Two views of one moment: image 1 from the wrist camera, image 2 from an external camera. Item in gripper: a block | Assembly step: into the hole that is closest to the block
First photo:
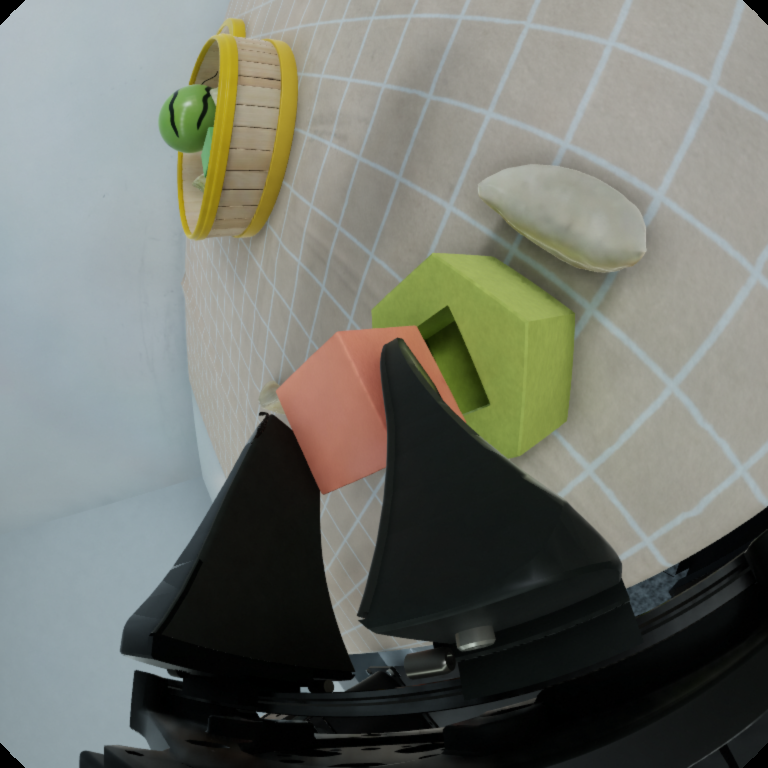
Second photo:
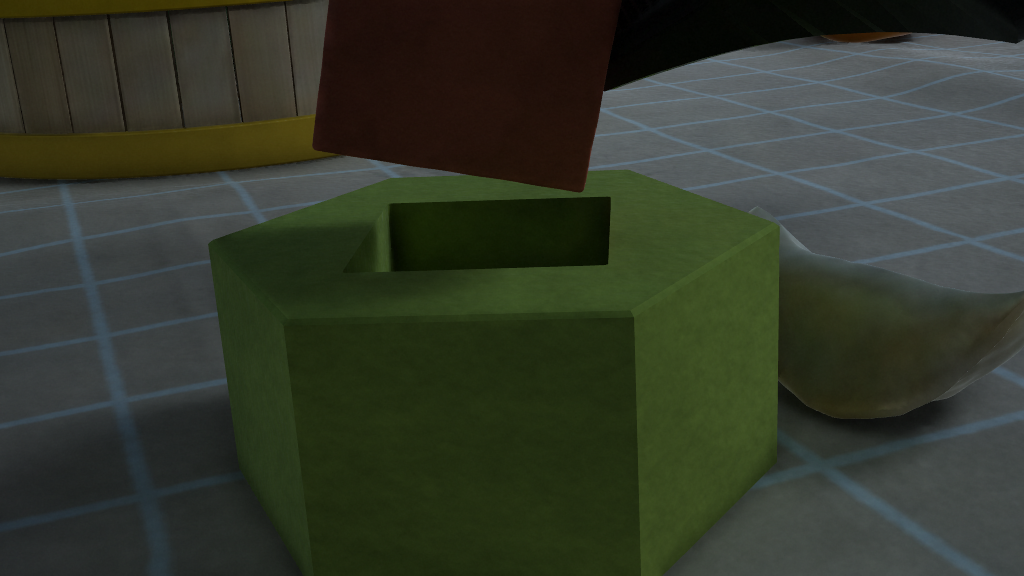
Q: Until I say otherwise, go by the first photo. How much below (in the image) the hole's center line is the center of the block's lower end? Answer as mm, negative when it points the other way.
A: 5
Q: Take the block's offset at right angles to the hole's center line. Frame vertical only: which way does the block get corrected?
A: Toward the top
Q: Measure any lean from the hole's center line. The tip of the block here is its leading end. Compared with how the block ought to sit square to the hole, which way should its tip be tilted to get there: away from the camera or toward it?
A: Toward it
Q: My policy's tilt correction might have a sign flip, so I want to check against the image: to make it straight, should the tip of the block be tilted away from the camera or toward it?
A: The tip should be tilted toward the camera.
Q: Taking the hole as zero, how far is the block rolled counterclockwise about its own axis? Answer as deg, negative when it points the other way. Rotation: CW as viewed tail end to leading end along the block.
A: 5
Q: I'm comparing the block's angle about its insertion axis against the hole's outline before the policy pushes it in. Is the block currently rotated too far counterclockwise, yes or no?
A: Yes.
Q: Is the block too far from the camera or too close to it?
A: Too far from the camera, by 3 mm.
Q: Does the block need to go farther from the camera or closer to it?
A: Closer to the camera, by 3 mm.
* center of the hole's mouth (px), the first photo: (435, 372)
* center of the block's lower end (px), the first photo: (404, 396)
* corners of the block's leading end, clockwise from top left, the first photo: (351, 374), (416, 324), (468, 423), (393, 459)
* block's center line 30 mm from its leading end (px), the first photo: (339, 417)
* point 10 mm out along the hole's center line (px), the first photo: (415, 378)
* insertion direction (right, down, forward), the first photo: [0.77, -0.22, 0.59]
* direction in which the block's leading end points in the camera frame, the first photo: [0.63, -0.17, 0.76]
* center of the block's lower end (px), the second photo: (453, 139)
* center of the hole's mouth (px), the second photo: (487, 231)
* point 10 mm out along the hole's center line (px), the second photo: (482, 163)
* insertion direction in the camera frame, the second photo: [0.06, 0.95, 0.32]
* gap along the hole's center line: 15 mm
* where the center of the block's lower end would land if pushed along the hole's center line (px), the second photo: (460, 240)
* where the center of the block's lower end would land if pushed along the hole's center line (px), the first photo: (434, 386)
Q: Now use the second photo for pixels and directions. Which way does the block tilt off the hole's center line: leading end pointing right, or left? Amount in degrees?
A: left, 13°
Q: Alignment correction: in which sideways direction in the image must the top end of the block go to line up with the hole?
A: Left
